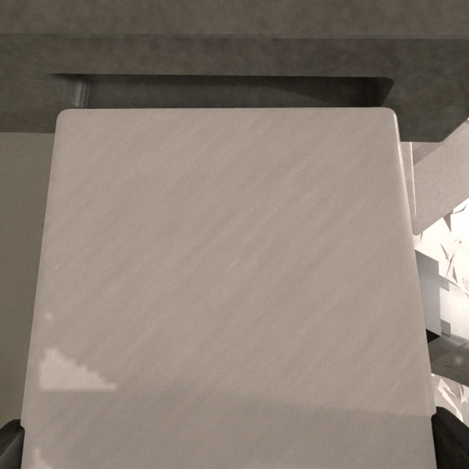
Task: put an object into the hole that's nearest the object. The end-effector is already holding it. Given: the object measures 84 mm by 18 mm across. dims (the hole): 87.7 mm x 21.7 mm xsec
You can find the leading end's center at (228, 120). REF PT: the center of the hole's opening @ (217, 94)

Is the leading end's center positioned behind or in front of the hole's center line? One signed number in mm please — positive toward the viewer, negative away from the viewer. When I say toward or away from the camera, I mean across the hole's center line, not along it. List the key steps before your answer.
Leading end at (228, 120), hole at (217, 94)
Gap along the axis ≈ 7.2 mm
Pushed straight in, it lands at (229, 95)
Its miss has a component of 0.4 px toward the viewer
Scale that way ≈ 1.63 px/mm
Offset = 0.4 / 1.63 = 0.2 mm
Final answer: 0.2
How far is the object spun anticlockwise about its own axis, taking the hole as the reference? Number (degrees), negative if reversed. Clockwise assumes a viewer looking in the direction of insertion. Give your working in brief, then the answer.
Across its leading end, its midline runs from (69, 121) to (384, 119)
Matched to the hole, that would run from (74, 127) to (389, 112)
So it's rolled about 5° clockwise
Final answer: -5
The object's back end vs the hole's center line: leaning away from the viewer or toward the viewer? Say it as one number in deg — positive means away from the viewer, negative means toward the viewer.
-5
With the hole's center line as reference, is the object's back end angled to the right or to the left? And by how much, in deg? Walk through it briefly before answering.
Leading end at (228, 120)
50 mm back along its center line: (229, 317)
If it were straight, that would be at (215, 317)
The difference has a component of 13.3 px to the right
At about 4.28 px/mm, that's 13.3 / 4.28 = 3.1 mm
Its back end leans asin(3.1 / 50) = 4° that way, so its leading end points to the left
Final answer: right, 4°
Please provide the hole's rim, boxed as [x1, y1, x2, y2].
[39, 73, 397, 114]
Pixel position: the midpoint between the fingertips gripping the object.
(229, 431)
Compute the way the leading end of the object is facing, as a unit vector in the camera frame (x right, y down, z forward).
[-0.01, -0.95, 0.30]
